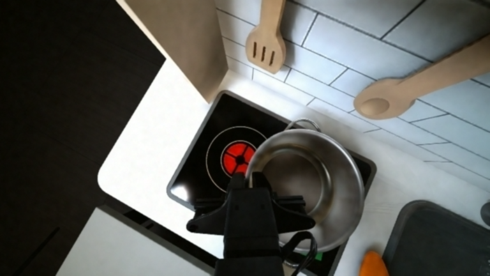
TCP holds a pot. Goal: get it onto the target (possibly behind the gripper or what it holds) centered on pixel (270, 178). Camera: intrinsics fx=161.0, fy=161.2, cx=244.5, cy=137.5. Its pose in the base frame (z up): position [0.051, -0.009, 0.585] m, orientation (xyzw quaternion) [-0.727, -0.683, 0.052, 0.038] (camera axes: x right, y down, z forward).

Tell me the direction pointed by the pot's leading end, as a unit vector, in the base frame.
[0.12, -0.03, -0.99]

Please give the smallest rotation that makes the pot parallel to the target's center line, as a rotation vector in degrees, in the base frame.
[2, 7, 0]

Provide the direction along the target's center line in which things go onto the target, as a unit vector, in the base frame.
[0.00, 0.00, -1.00]

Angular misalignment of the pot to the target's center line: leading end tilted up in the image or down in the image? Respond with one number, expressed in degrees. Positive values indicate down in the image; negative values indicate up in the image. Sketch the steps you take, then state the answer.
Leading end at (290, 184)
50 mm back along its center line: (303, 185)
If it were straight, that would be at (302, 191)
The difference has a component of 5.9 px up in the image
At about 1.0 px/mm, that's 5.9 / 1.0 = 5.9 mm
Its rear end leans asin(5.9 / 50) = 7° that way, so its leading end points down in the image
Final answer: 7
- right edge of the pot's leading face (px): (327, 184)
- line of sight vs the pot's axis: 15°
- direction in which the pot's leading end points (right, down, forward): [0.00, 0.24, 0.97]
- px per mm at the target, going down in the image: 0.7

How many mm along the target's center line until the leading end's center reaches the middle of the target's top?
Unclear from nearly end-on: probably 9 to 36 mm. A look from the side would settle it.
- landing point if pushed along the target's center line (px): (285, 180)
